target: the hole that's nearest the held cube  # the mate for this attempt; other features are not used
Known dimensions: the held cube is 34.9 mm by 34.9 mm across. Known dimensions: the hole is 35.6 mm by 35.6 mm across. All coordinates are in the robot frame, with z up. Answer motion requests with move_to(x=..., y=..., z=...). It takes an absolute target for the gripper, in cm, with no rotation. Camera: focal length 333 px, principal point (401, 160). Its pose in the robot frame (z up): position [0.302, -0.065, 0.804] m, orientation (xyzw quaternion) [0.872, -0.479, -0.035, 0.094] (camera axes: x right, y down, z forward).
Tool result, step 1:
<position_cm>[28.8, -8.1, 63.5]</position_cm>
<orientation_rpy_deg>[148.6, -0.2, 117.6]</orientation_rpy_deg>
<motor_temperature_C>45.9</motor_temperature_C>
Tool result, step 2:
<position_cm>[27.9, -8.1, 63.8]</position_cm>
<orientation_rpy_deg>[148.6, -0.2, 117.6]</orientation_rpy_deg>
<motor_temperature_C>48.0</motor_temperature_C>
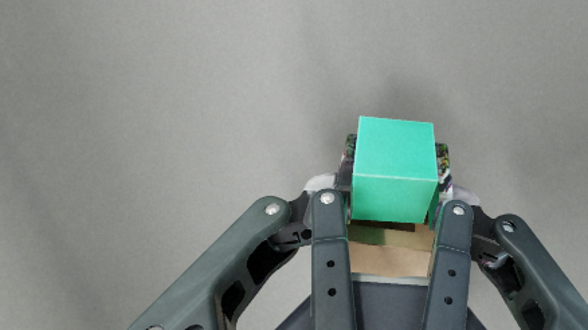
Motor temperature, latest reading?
48.0 C
